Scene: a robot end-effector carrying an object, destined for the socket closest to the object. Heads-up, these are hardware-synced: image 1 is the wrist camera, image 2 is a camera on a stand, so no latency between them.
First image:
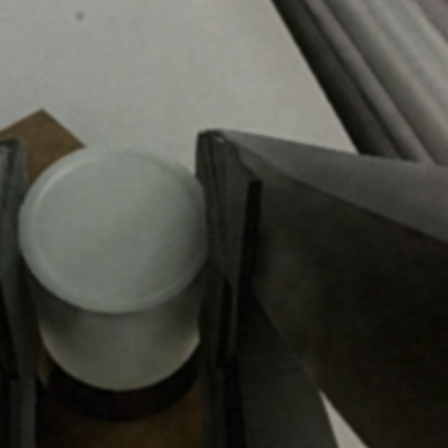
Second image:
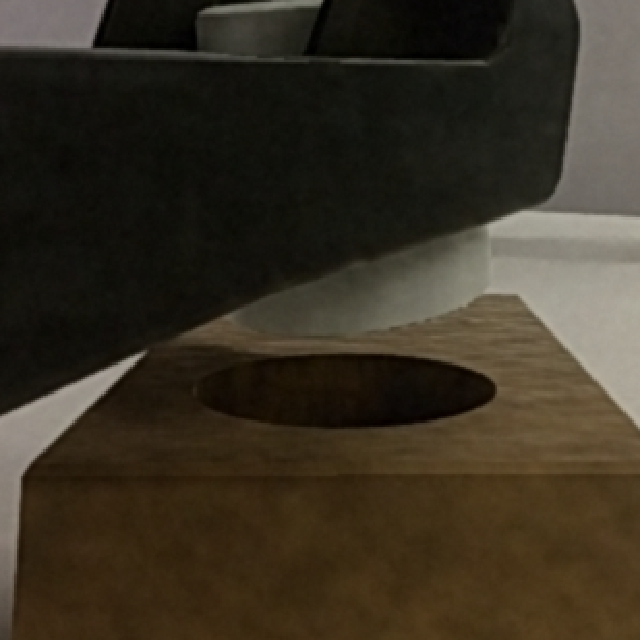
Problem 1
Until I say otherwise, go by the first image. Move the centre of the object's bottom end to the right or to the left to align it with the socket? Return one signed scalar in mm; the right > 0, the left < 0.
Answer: -1

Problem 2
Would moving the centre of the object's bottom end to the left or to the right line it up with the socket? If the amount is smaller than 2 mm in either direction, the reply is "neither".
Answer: neither

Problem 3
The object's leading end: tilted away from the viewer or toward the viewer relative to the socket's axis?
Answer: Away

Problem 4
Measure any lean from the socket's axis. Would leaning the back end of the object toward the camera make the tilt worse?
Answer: Yes
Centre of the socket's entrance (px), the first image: [119, 343]
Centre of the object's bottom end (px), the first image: [121, 310]
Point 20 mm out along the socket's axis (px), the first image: [112, 241]
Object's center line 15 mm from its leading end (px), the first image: [117, 251]
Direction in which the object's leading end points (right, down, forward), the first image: [0.01, 0.47, 0.88]
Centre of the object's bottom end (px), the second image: [357, 288]
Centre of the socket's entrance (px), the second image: [347, 385]
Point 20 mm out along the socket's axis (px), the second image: [355, 107]
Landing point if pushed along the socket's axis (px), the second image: [354, 385]
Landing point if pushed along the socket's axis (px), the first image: [123, 341]

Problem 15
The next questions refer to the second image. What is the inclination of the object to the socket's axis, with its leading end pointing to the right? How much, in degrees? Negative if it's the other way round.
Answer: 7

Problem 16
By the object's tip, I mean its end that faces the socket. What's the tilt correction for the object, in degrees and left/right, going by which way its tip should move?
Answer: 7° left
